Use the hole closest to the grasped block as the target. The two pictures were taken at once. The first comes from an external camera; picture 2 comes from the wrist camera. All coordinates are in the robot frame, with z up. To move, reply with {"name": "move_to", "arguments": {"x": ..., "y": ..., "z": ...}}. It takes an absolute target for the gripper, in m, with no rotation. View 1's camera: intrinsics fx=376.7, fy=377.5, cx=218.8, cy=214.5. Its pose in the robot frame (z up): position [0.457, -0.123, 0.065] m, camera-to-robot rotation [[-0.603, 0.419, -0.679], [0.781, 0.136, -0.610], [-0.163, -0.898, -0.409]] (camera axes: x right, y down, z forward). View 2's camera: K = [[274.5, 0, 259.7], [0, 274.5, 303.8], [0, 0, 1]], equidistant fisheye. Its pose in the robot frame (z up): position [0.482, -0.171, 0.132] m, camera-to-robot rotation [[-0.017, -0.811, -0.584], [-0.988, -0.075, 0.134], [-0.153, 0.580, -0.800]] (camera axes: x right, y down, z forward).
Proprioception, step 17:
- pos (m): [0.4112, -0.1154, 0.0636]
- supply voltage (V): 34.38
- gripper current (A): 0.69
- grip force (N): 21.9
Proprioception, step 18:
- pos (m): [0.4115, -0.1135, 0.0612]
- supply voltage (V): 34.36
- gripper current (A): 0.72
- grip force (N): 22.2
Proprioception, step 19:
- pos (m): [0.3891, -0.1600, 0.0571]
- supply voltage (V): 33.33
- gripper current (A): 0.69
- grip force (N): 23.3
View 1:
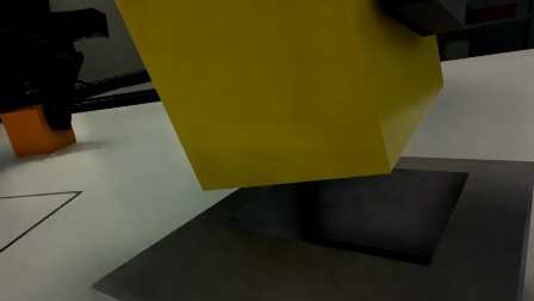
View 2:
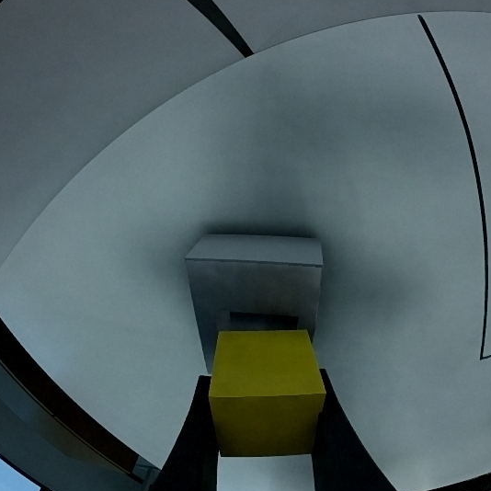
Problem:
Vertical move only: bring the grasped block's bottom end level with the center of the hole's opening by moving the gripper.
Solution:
{"name": "move_to", "arguments": {"x": 0.3891, "y": -0.1600, "z": 0.0440}}

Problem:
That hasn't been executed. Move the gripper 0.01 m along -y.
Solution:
{"name": "move_to", "arguments": {"x": 0.3891, "y": -0.1700, "z": 0.0571}}
